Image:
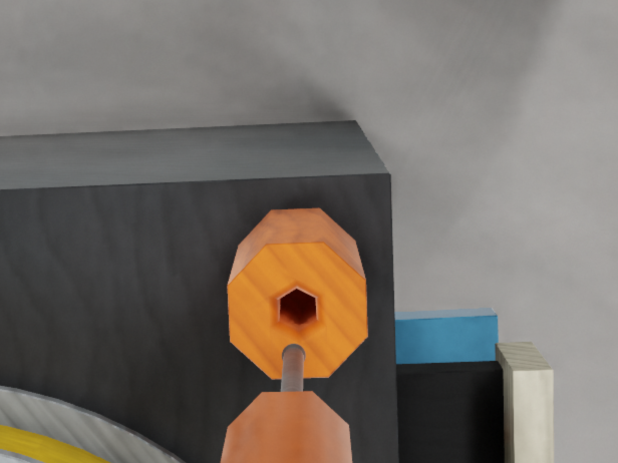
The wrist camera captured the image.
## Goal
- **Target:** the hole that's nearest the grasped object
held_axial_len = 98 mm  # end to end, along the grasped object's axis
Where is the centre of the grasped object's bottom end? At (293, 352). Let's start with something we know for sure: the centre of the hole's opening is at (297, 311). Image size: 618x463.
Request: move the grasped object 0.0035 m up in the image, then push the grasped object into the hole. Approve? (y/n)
Yes. It's already straight, so go ahead.
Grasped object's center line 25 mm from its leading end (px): (291, 396)
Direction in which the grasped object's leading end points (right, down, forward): [0.06, -0.19, 0.98]
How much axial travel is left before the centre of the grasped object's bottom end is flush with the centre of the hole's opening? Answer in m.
Can't tell exactly from nearly end-on: roughly 0.0040 to 0.0270 m. A side view would settle it.
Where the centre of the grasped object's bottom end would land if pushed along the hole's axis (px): (294, 332)
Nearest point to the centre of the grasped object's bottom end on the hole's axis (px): (297, 329)
